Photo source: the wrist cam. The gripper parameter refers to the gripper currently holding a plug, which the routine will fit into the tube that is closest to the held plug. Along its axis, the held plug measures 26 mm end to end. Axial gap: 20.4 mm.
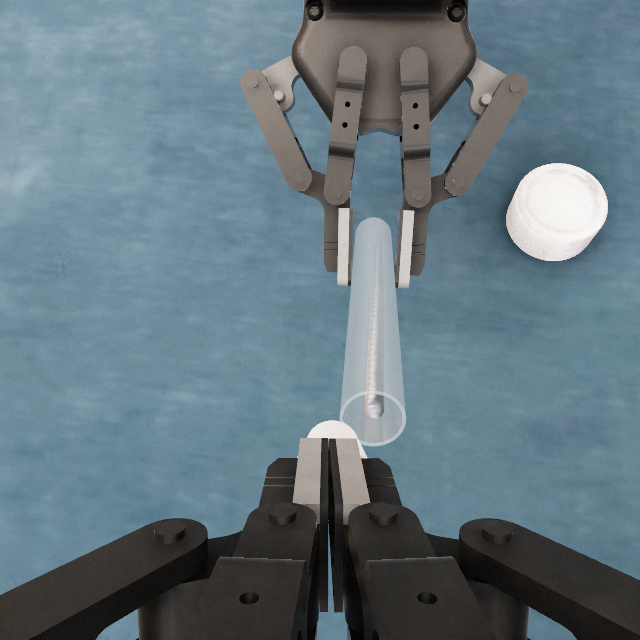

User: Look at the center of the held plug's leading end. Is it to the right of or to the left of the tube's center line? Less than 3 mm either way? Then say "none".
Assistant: Left
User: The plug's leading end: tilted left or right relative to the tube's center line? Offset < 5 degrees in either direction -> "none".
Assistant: none
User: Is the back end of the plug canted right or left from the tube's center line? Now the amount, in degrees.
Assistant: Right, 3 degrees
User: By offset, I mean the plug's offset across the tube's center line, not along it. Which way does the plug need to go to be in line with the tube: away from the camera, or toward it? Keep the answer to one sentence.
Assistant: It needs to go away from the camera.
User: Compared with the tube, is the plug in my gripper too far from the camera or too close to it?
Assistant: It's too close to the camera.
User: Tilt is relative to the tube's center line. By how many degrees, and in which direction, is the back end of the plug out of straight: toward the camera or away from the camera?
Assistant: 16°, toward the camera
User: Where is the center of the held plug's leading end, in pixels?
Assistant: [332, 445]
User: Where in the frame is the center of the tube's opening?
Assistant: [372, 419]
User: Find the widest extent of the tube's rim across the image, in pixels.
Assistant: 58 px
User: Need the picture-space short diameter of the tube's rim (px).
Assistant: 49 px
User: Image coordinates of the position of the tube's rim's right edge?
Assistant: [402, 421]
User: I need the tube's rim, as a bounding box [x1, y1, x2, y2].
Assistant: [343, 394, 401, 444]
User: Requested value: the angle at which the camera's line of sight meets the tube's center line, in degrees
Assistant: 34 degrees
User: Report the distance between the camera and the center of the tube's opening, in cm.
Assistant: 20.4 cm
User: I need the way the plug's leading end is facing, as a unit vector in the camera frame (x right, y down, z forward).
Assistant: [0.02, -0.16, 0.99]
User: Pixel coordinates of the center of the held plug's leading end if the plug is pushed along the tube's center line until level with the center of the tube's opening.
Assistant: [335, 406]
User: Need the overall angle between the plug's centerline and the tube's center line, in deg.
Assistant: 16 degrees
